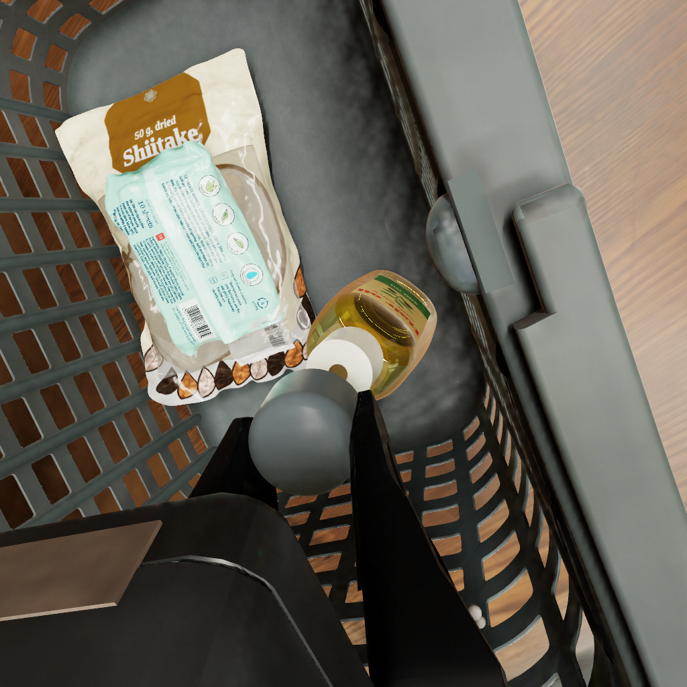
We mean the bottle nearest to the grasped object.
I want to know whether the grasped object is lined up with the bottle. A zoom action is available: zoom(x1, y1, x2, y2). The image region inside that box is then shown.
zoom(230, 300, 410, 480)
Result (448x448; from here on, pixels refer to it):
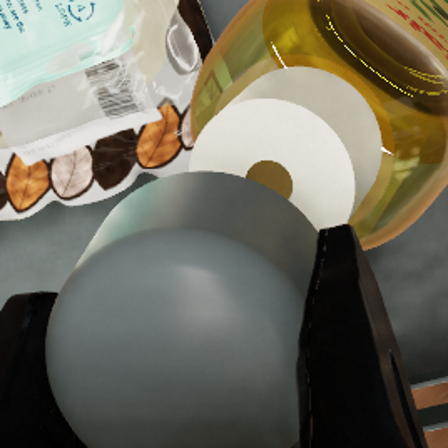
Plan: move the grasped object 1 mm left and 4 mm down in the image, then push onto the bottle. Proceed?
No. That move goes the wrong way. Swing the grasped object's tail end 9° left, pivoting on its leading end. Move the grasped object 1 mm left and 4 mm up in the image. Then guide it straight on.
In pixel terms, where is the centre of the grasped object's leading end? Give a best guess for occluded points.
(210, 290)
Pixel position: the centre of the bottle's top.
(268, 184)
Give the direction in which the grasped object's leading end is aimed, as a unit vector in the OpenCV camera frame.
[0.11, -0.27, 0.96]
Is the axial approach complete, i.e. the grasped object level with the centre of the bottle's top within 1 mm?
No
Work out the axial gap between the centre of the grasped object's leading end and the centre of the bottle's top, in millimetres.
33 mm
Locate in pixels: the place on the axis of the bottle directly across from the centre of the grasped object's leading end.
(201, 259)
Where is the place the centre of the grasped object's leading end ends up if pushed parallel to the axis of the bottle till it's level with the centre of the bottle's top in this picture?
(275, 210)
